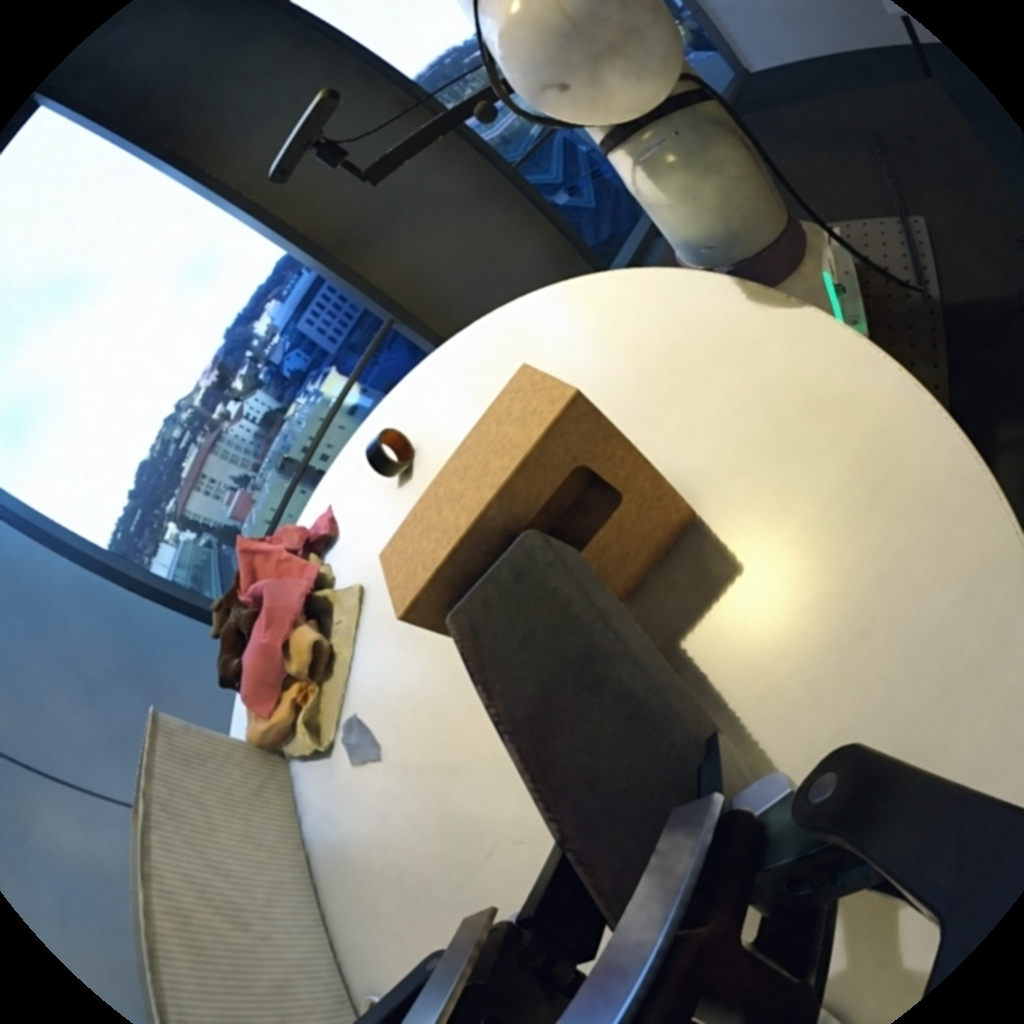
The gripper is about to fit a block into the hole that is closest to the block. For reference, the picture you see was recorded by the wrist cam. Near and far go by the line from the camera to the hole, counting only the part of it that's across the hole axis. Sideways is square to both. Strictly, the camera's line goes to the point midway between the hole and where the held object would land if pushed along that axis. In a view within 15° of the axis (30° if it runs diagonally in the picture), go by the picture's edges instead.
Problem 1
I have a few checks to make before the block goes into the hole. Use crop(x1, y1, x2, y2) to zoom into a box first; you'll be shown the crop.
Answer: crop(270, 320, 770, 820)
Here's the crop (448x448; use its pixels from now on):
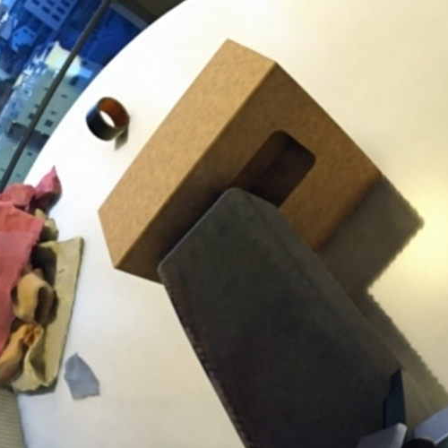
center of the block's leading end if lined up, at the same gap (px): [266, 195]
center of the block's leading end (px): [213, 234]
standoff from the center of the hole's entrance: 4 mm
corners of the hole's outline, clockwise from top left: [278, 123], [319, 159], [246, 245], [197, 222]
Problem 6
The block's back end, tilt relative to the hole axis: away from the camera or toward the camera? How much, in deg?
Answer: away, 7.2 degrees
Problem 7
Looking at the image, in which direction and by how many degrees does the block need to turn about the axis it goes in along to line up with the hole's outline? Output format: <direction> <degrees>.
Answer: clockwise 1.6
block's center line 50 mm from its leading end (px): [274, 334]
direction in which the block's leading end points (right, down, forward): [-0.42, -0.58, 0.70]
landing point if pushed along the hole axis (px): [208, 228]
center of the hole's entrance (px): [261, 189]
